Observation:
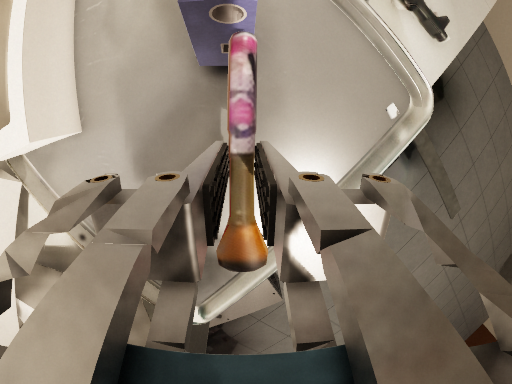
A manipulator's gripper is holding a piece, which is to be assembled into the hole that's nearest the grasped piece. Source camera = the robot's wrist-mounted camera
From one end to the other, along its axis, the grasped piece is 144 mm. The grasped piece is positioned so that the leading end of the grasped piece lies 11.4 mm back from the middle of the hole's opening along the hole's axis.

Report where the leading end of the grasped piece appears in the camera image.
(243, 35)

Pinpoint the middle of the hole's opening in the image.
(227, 14)

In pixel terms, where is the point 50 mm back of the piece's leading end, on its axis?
(241, 116)

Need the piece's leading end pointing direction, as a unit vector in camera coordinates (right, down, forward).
[0.01, -0.98, -0.19]

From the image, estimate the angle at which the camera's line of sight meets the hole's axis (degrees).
48.2°

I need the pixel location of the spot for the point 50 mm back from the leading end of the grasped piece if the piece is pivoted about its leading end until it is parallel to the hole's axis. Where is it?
(238, 112)

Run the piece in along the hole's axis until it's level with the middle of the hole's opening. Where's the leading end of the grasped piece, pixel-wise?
(244, 21)

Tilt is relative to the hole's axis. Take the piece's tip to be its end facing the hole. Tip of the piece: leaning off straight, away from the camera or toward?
Toward

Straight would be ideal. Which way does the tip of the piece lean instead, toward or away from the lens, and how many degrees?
Toward the lens, 10.0°

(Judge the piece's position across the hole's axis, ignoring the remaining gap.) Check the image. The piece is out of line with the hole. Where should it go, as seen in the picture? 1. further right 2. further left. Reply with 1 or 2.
2

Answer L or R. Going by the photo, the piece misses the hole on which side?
R

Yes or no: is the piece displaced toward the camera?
No
